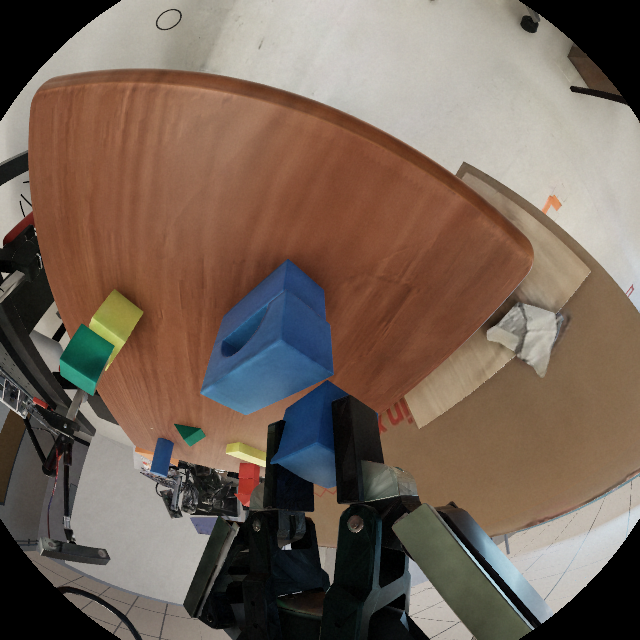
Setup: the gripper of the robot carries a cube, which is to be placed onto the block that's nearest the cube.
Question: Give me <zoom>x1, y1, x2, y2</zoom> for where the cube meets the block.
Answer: <zoom>170, 200, 560, 590</zoom>
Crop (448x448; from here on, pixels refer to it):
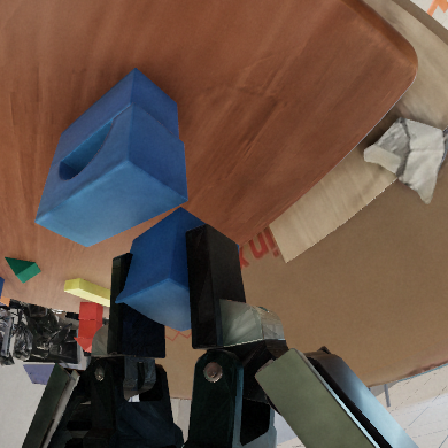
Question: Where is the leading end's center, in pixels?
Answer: (185, 243)
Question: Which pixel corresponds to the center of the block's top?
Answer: (102, 215)
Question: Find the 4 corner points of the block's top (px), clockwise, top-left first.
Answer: (33, 222), (127, 160), (189, 201), (87, 248)
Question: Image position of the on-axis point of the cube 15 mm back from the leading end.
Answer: (180, 275)
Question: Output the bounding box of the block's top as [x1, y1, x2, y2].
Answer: [33, 160, 189, 248]
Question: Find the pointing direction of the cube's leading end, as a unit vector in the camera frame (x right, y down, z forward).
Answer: [0.13, -0.53, 0.84]
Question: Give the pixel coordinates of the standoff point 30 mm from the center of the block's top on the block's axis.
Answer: (93, 290)
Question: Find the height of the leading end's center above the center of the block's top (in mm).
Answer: 8
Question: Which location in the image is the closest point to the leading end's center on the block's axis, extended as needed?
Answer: (100, 232)
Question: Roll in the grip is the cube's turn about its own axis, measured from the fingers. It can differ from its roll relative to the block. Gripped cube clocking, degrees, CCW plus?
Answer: +12°
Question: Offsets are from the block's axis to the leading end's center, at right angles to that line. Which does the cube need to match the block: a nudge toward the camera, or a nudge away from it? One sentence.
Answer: It needs a nudge toward the camera.
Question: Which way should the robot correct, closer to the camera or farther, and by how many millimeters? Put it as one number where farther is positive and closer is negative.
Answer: -6 mm
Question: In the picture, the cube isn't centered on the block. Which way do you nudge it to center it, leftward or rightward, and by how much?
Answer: Leftward, 32 mm
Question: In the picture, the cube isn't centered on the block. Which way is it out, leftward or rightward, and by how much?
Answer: Rightward, 32 mm
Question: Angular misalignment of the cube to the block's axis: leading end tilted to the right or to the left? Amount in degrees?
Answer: 10° right
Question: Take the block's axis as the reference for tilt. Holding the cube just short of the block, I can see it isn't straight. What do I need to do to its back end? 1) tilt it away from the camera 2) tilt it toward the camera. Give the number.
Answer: 1
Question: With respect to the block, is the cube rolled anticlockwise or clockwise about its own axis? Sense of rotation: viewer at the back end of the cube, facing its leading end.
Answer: Anticlockwise
